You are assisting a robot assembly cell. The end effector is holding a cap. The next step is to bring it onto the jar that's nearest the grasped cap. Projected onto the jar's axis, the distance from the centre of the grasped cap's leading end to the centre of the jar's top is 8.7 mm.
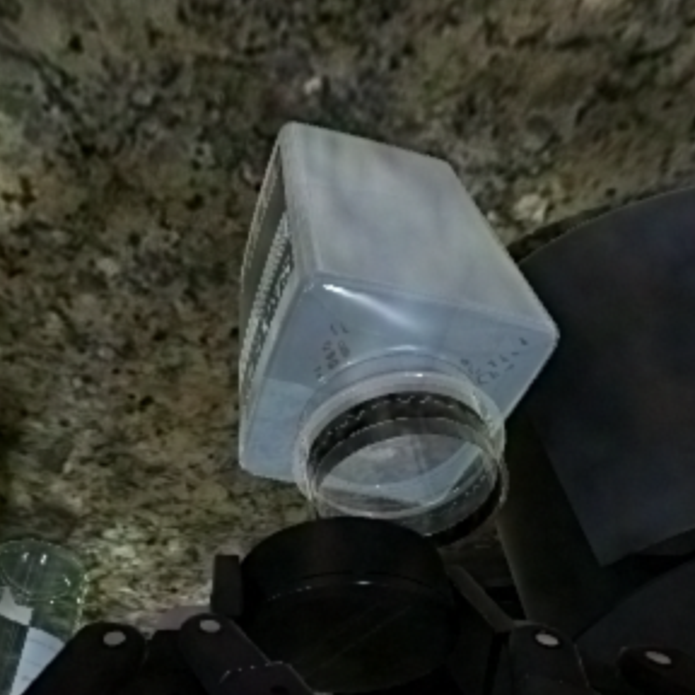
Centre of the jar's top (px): [406, 501]
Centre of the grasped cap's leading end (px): [337, 580]
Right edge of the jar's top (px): [510, 485]
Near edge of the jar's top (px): [398, 431]
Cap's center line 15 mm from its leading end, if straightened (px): [344, 631]
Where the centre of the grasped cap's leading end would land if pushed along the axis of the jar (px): [334, 554]
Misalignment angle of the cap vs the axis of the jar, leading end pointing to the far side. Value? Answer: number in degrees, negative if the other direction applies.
0
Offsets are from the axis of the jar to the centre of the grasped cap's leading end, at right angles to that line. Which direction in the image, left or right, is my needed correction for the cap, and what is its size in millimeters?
Right, 20.7 mm
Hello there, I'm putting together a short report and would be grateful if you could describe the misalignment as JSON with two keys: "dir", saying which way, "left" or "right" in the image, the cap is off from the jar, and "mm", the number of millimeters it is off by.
{"dir": "left", "mm": 20.7}
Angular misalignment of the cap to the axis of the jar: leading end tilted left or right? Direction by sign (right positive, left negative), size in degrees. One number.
0
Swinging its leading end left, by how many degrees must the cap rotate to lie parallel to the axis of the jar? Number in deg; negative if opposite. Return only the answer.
0
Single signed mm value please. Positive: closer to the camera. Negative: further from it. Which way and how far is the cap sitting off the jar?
-17.6
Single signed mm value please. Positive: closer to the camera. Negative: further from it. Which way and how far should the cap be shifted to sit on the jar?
17.6
